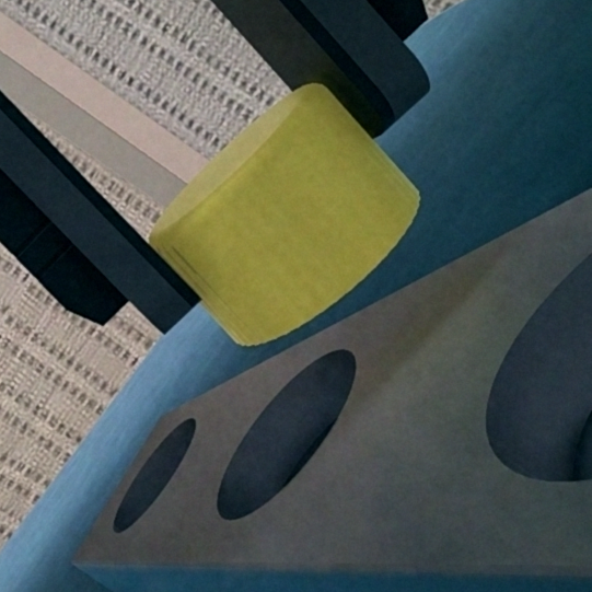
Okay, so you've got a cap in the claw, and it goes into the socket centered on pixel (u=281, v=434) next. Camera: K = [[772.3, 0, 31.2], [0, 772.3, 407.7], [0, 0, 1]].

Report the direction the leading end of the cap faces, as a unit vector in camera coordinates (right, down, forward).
[0.71, 0.68, 0.17]
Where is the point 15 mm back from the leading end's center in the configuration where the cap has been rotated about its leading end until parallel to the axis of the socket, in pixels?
(232, 205)
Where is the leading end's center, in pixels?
(320, 268)
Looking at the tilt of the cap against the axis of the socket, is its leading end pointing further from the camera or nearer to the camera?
Further
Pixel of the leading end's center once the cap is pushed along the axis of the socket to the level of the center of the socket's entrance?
(391, 318)
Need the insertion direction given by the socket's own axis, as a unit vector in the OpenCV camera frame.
[0.82, 0.57, 0.04]
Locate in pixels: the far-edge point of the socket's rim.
(263, 410)
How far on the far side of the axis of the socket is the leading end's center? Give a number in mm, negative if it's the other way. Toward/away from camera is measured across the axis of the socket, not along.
-5.2
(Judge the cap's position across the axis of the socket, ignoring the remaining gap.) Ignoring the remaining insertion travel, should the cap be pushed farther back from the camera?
Yes.
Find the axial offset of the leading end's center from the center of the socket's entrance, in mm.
12.1 mm
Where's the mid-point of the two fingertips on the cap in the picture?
(244, 183)
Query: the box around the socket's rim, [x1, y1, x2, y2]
[217, 349, 356, 520]
